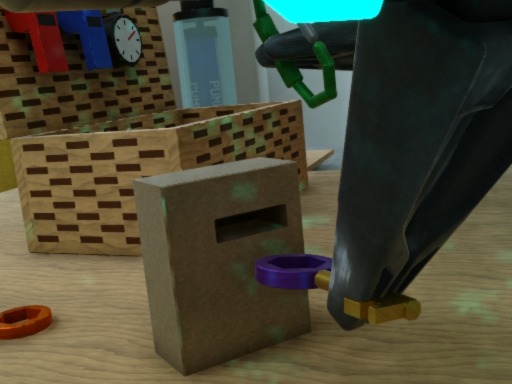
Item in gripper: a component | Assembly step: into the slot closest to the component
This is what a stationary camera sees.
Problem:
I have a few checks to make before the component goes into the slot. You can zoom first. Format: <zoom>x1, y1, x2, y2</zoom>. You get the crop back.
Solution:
<zoom>160, 104, 440, 384</zoom>
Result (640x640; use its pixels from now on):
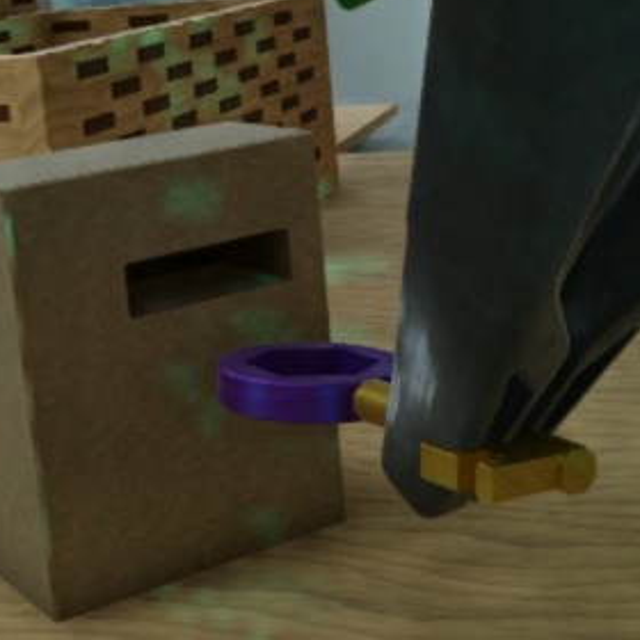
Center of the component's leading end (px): (260, 362)
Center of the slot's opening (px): (211, 272)
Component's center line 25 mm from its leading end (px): (387, 406)
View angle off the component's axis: 35.4°
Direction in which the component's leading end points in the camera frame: [-0.53, -0.09, 0.85]
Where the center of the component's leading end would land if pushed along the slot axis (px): (207, 343)
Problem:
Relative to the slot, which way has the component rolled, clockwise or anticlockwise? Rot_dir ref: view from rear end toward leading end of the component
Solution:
Clockwise
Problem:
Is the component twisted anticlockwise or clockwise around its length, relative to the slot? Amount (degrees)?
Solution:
6.6° clockwise
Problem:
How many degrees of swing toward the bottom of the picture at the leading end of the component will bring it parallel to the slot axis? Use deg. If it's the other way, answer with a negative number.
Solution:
-0.8
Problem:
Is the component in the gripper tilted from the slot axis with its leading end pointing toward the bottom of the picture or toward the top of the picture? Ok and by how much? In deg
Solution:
0.8° down
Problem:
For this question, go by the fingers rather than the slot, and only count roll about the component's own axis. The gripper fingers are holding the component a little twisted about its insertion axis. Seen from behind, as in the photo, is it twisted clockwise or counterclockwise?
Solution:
Clockwise
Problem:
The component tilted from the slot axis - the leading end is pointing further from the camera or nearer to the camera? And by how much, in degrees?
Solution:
0.1° nearer
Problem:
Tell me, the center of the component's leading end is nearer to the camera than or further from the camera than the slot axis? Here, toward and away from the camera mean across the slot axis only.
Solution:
Further
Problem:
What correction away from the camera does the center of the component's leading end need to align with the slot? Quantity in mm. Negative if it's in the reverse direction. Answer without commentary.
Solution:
-2.9
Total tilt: 0.8°
